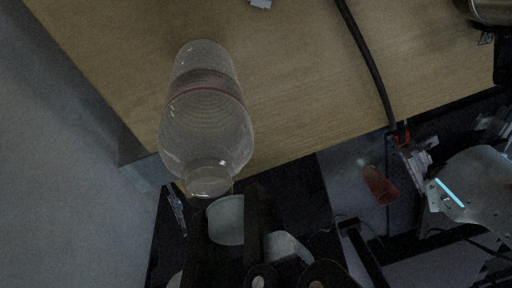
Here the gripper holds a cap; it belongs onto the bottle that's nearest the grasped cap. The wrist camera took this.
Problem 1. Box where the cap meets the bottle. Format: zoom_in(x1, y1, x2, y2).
zoom_in(160, 120, 310, 270)
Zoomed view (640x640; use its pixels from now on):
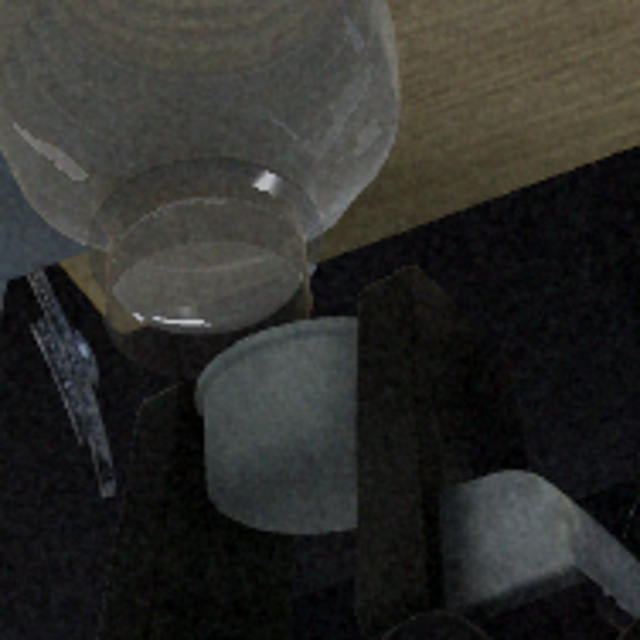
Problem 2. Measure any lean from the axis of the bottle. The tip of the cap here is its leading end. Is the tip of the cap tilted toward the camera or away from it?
toward
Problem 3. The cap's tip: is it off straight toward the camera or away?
Toward, by 9°.
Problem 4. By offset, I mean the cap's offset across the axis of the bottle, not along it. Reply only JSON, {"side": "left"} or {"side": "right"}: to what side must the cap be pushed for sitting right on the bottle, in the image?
{"side": "left"}
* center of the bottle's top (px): (208, 269)
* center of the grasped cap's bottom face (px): (322, 384)
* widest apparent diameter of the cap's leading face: 250 px
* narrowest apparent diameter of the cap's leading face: 123 px
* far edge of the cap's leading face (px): (323, 440)
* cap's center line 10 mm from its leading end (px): (329, 466)
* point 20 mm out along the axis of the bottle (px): (213, 397)
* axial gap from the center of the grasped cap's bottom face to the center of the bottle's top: 20.0 mm
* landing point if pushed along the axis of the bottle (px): (305, 259)
